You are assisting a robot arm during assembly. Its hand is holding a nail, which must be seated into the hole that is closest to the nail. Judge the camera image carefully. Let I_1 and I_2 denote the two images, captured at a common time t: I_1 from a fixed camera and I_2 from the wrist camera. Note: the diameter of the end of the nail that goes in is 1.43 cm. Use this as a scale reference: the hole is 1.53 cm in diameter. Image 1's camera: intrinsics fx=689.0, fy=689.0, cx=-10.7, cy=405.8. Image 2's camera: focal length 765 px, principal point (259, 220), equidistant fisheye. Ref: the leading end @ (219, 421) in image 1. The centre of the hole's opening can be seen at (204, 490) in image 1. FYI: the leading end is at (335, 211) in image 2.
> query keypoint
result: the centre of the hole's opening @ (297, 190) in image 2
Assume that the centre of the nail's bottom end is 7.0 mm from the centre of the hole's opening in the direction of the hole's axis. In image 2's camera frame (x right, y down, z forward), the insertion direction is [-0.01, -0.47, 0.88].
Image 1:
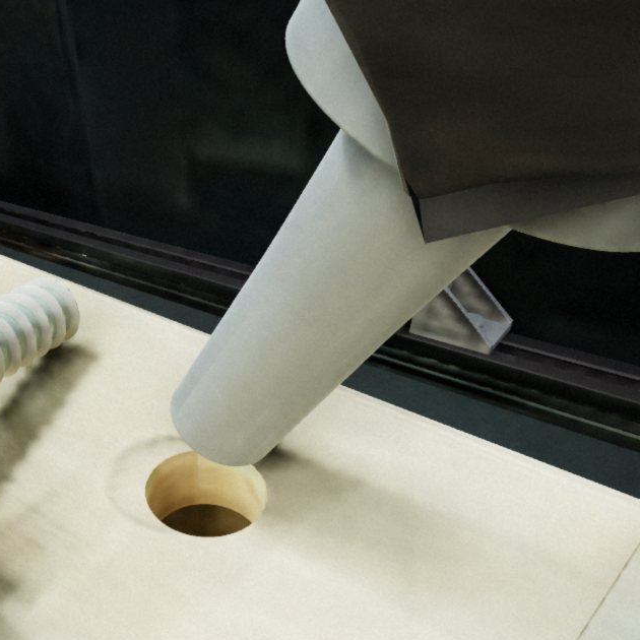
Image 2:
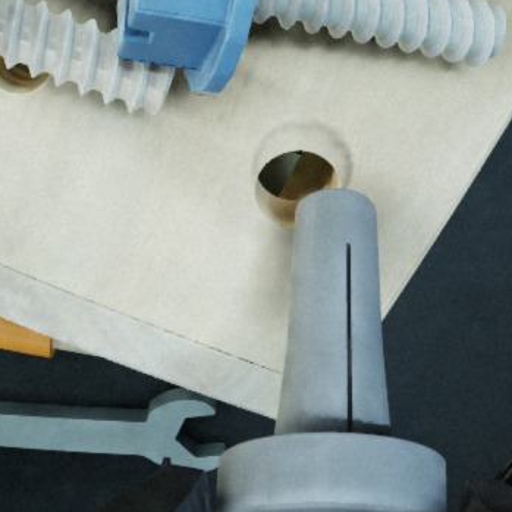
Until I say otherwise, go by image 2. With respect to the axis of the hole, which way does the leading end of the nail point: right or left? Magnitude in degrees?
9° right
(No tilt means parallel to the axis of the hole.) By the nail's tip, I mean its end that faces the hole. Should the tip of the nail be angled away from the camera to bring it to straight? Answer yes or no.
yes
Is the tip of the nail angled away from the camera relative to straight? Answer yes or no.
no
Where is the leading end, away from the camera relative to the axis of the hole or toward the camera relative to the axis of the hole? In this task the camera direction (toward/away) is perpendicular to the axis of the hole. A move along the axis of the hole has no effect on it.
away
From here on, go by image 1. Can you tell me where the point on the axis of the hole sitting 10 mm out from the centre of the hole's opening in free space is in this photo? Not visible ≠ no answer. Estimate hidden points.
(203, 435)
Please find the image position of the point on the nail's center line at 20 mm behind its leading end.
(304, 320)
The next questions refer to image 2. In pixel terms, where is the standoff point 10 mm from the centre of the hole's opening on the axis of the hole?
(301, 216)
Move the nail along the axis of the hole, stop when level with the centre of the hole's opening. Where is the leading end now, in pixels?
(332, 194)
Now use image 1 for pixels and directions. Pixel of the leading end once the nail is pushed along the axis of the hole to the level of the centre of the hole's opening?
(220, 458)
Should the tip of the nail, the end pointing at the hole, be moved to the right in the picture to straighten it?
Yes
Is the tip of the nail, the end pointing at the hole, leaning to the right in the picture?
No
